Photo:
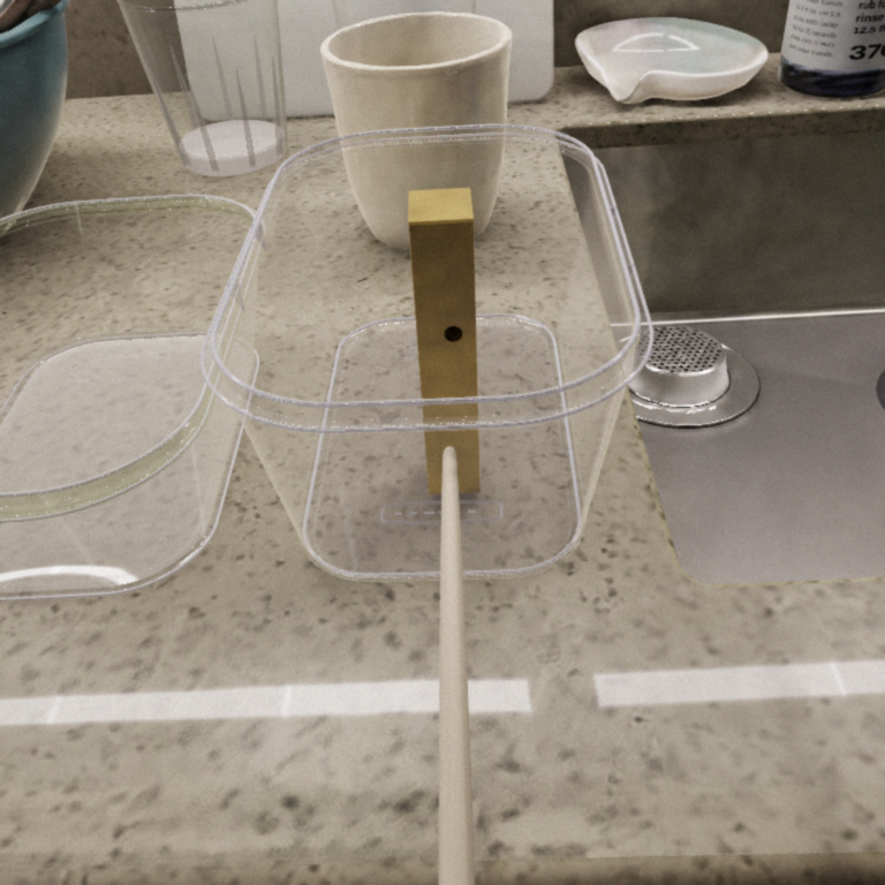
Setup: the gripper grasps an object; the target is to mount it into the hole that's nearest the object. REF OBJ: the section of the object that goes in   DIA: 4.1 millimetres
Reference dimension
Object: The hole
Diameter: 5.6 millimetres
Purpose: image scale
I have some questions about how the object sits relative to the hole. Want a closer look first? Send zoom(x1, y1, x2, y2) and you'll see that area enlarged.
zoom(300, 280, 600, 580)
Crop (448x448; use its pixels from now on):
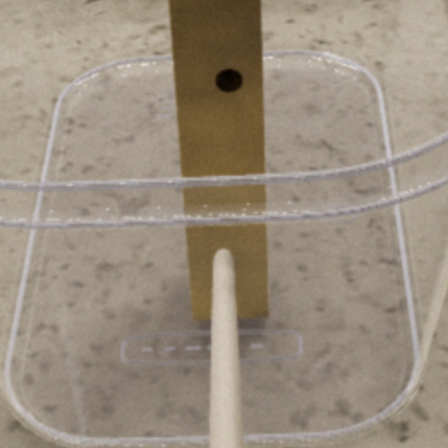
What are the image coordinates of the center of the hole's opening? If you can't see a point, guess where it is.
(229, 80)
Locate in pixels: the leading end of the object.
(223, 252)
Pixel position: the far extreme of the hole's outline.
(229, 92)
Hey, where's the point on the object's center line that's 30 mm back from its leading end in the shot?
(225, 383)
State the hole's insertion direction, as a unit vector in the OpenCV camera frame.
[-0.02, -0.63, 0.77]
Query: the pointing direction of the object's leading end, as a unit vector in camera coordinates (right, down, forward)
[-0.01, -0.67, 0.74]
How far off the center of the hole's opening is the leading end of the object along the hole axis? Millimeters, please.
54.5 mm
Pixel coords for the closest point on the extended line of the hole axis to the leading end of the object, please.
(239, 251)
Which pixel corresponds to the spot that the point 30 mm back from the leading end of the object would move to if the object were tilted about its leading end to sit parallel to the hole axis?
(228, 376)
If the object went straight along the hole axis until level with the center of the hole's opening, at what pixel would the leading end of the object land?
(215, 81)
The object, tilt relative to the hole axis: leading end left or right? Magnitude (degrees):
right, 1°
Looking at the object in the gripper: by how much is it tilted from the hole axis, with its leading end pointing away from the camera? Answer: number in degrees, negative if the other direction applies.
-3
